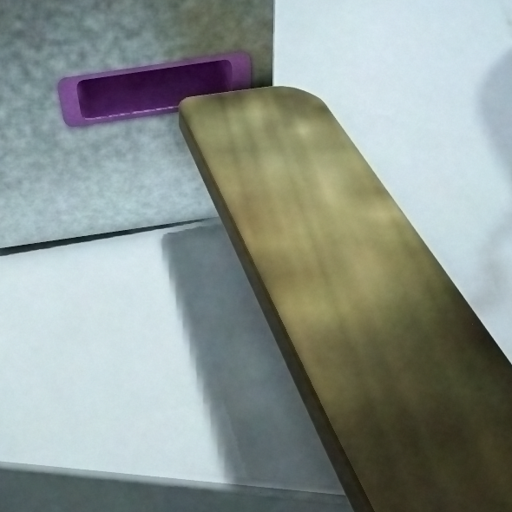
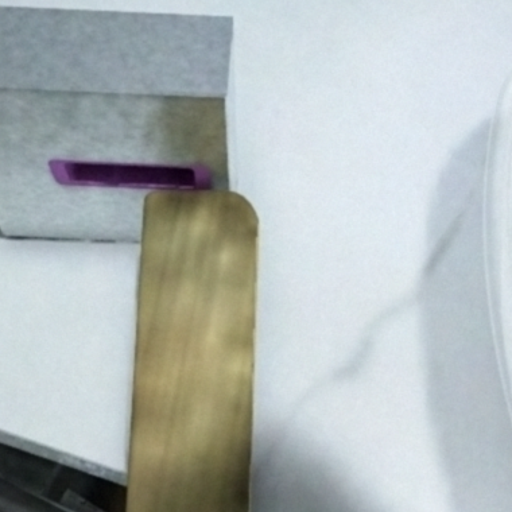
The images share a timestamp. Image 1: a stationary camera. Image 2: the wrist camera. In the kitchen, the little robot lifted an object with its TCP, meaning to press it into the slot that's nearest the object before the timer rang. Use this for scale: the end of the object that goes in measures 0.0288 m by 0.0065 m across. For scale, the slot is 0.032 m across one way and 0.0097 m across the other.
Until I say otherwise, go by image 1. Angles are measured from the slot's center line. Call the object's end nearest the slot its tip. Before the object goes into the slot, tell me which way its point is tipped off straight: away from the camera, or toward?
Away
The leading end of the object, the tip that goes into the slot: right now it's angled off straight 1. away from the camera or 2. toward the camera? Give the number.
1
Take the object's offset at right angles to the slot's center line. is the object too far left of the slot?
no
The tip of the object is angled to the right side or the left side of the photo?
It is angled to the left side.
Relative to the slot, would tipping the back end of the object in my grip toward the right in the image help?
No
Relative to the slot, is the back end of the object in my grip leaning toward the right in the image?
Yes
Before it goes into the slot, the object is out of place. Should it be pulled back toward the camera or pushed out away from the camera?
Pulled back
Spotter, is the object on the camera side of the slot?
No
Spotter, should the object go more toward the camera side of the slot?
Yes
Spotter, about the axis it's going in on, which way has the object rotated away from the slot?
Clockwise
